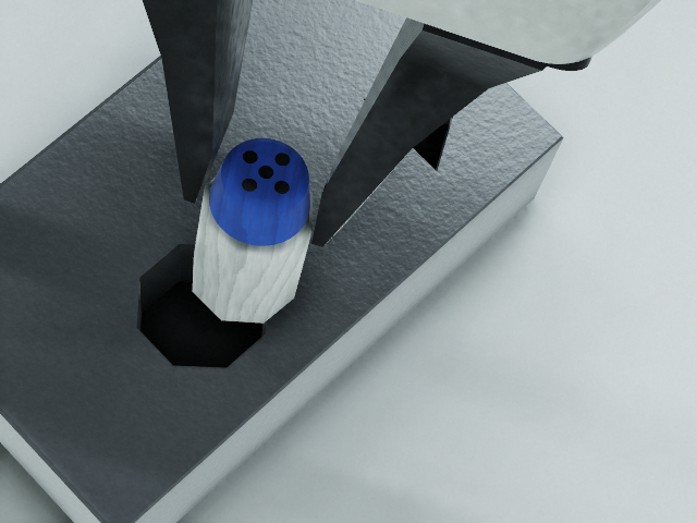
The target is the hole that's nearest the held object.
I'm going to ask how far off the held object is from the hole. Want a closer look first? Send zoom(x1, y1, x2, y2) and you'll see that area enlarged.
zoom(80, 100, 440, 460)
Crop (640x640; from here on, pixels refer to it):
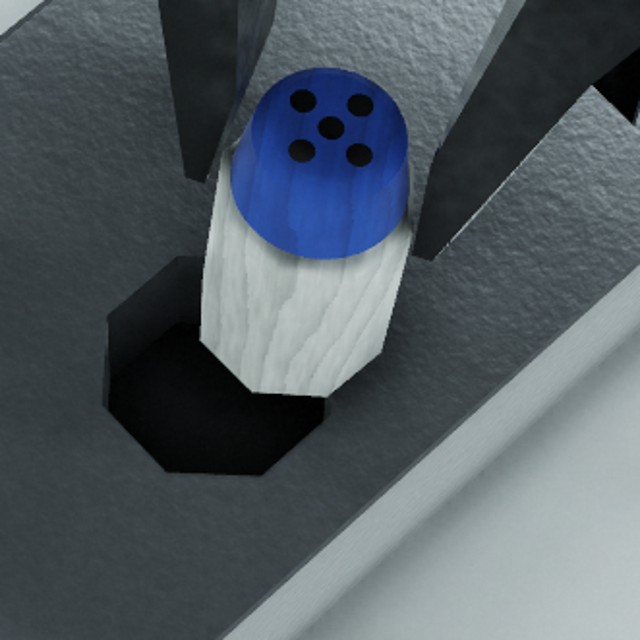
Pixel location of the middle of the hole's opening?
[218, 364]
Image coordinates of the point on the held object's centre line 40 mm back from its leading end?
[325, 155]
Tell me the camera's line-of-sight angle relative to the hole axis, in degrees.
19 degrees
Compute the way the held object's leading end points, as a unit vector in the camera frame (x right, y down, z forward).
[-0.15, 0.47, 0.87]
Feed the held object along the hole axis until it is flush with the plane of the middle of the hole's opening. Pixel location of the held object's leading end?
[290, 323]
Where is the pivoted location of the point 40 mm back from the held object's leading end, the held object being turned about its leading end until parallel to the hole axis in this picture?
[303, 198]
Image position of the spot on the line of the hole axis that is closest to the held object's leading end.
[218, 360]
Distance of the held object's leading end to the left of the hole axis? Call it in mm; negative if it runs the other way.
-8.3
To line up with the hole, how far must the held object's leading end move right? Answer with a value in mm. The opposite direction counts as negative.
-8.3
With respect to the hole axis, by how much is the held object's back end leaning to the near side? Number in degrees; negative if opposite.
-8
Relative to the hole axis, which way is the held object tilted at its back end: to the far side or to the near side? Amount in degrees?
far side, 8 degrees
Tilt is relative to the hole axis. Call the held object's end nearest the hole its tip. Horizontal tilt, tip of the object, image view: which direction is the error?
Left
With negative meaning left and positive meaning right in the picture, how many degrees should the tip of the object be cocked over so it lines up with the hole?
3°
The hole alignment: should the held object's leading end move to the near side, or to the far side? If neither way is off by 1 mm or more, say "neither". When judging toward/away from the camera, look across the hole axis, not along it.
near side
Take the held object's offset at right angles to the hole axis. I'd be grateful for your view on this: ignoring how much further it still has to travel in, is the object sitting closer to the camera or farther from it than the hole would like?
farther
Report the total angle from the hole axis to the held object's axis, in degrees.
9 degrees
